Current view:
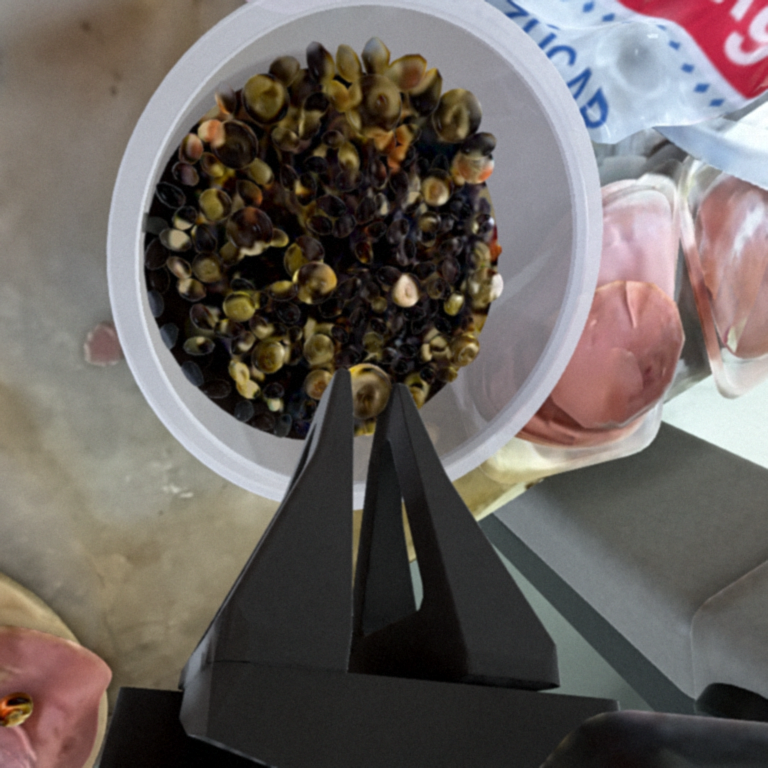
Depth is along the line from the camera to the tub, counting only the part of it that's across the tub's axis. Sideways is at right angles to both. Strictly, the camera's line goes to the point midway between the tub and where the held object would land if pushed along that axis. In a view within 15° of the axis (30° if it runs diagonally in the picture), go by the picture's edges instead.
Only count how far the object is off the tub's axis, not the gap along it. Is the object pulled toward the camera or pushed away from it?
pulled
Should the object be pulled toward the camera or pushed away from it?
pushed
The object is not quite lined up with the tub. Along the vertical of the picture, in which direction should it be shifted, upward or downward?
Upward
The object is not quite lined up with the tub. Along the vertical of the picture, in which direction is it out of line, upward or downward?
Downward
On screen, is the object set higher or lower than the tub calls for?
lower
